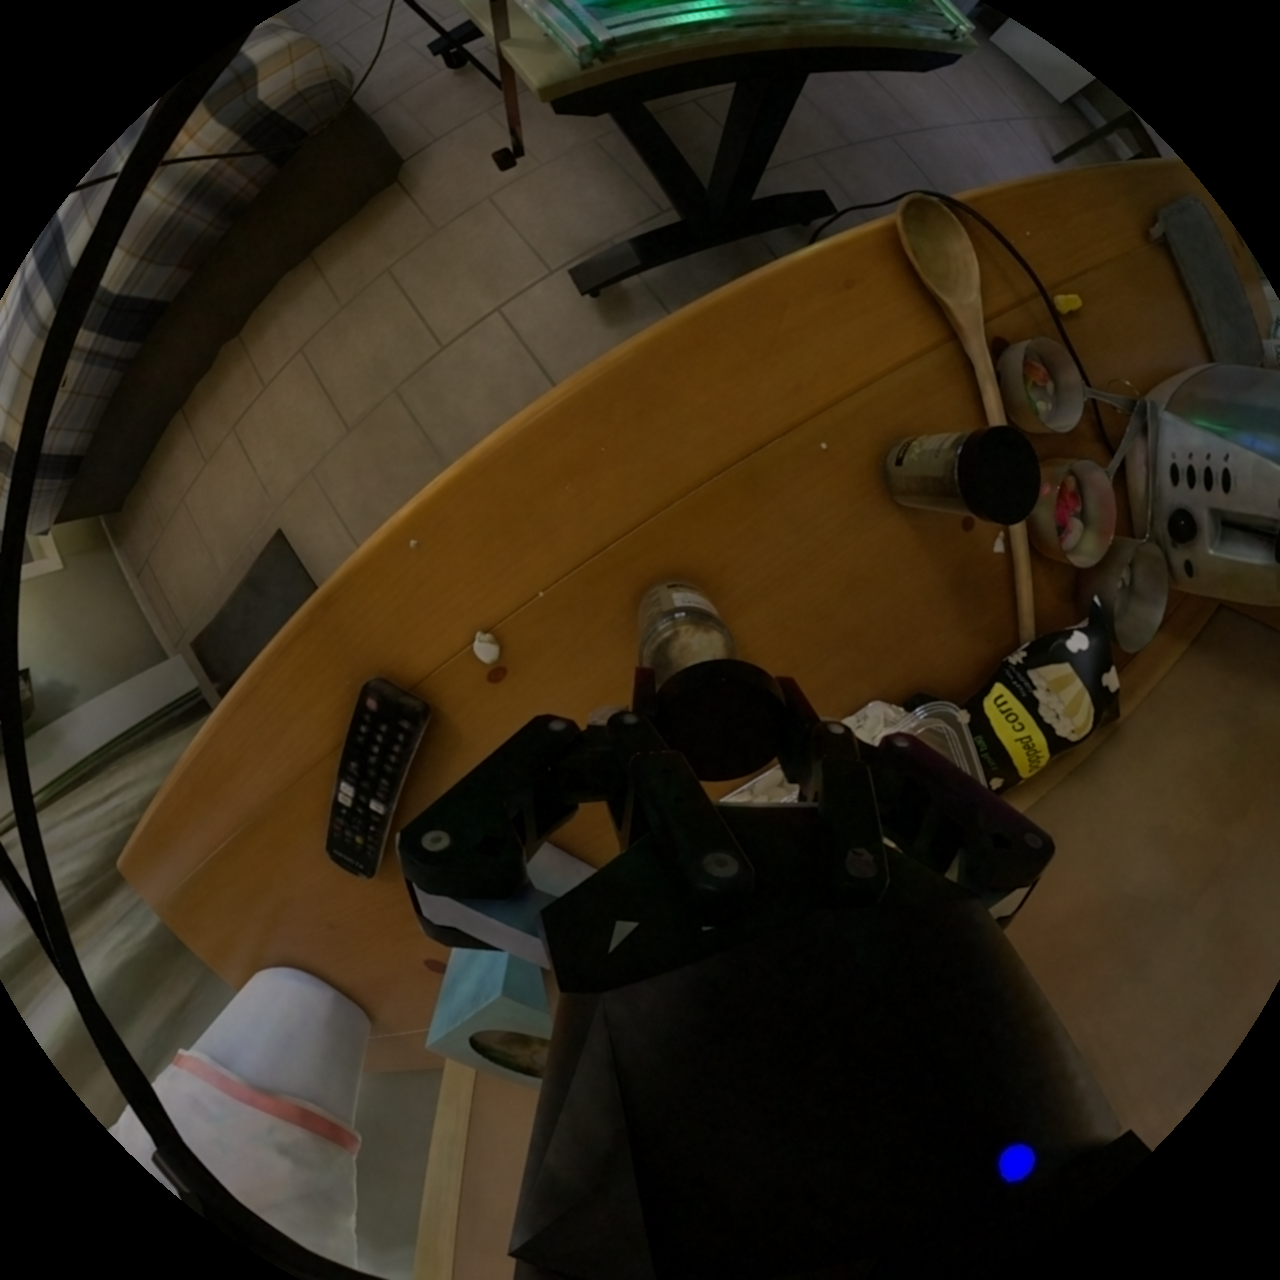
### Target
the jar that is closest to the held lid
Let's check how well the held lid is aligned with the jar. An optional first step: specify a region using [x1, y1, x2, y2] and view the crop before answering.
[530, 560, 820, 850]
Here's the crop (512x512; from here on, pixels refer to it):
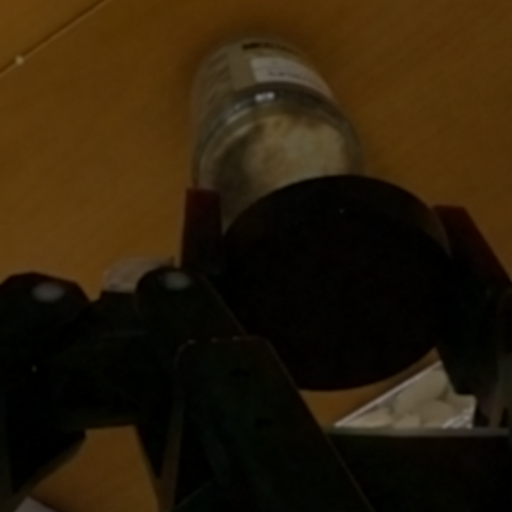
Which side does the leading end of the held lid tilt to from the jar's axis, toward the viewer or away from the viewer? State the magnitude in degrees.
toward, 13 deg
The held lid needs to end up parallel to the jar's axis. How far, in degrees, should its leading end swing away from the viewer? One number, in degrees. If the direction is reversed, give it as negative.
13
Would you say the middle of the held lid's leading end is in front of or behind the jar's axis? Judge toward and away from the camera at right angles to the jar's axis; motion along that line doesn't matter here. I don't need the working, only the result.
behind
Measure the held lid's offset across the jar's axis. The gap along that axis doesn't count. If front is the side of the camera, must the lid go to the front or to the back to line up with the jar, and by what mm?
To the front, 4 mm.
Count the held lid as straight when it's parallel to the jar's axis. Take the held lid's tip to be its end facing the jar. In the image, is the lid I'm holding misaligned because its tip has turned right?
Yes
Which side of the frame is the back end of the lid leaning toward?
Left
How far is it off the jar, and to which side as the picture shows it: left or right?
4 mm to the right
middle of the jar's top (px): (284, 196)
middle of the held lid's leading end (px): (332, 271)
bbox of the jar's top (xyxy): [200, 115, 366, 272]
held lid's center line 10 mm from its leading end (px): (337, 309)
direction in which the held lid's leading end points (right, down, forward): [0.03, -0.54, 0.84]
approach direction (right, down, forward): [-0.01, -0.30, 0.95]
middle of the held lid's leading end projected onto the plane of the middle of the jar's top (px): (309, 208)
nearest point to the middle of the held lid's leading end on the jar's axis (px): (303, 258)
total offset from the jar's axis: 6 mm
